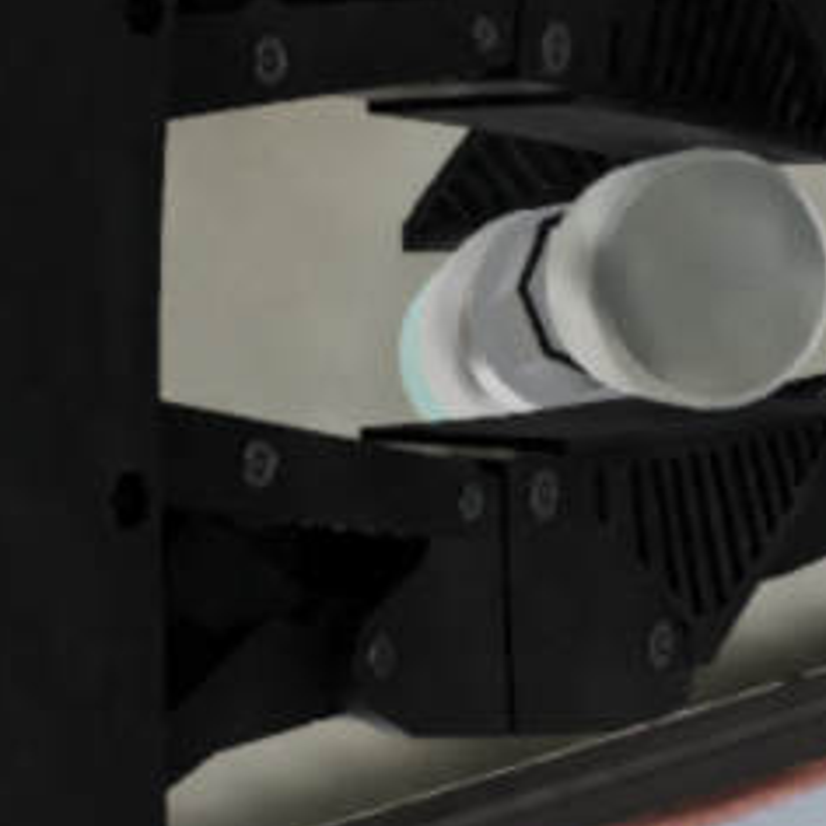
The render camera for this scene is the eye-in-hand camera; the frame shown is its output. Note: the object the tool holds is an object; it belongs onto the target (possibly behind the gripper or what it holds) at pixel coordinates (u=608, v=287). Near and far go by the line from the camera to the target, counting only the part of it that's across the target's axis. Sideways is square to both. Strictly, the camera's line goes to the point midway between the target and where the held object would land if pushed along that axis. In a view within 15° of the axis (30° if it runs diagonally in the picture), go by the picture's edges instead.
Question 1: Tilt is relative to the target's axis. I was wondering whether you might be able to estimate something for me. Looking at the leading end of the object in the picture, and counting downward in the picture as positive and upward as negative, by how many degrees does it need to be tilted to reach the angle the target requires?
+6.9°

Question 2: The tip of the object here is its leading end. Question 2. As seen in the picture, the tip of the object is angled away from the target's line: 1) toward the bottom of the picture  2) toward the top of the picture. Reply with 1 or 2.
2

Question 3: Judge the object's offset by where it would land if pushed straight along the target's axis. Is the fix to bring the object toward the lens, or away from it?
Toward the lens, 4.7 mm.
